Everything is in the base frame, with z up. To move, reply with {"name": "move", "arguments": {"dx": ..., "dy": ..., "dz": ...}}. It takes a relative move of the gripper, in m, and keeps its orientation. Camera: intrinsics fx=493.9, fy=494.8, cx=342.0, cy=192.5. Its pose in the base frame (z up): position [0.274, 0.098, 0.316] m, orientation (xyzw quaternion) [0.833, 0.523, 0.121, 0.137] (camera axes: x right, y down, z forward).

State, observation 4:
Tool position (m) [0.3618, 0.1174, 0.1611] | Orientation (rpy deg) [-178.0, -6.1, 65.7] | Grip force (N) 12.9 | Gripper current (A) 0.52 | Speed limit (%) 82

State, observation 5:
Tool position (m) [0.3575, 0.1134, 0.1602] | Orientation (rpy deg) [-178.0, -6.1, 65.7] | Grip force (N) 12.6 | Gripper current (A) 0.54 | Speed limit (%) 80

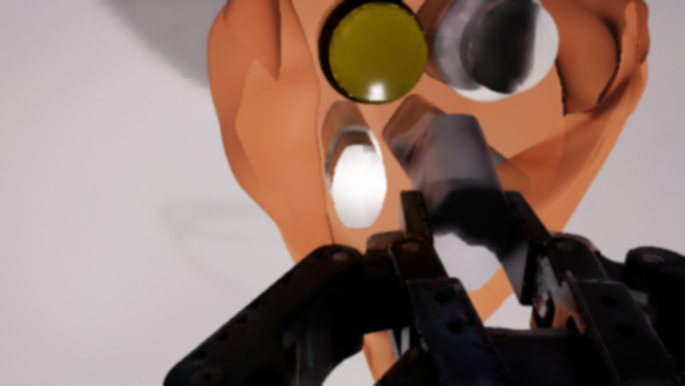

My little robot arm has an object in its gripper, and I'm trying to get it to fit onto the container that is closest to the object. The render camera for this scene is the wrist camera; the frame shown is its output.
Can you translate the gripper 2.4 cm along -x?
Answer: {"name": "move", "arguments": {"dx": -0.0240, "dy": 0.0000, "dz": 0.0000}}
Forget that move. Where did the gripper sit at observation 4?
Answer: [0.3618, 0.1174, 0.1611]
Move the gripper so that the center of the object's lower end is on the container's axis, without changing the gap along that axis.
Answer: {"name": "move", "arguments": {"dx": 0.0043, "dy": -0.0372, "dz": 0.0000}}
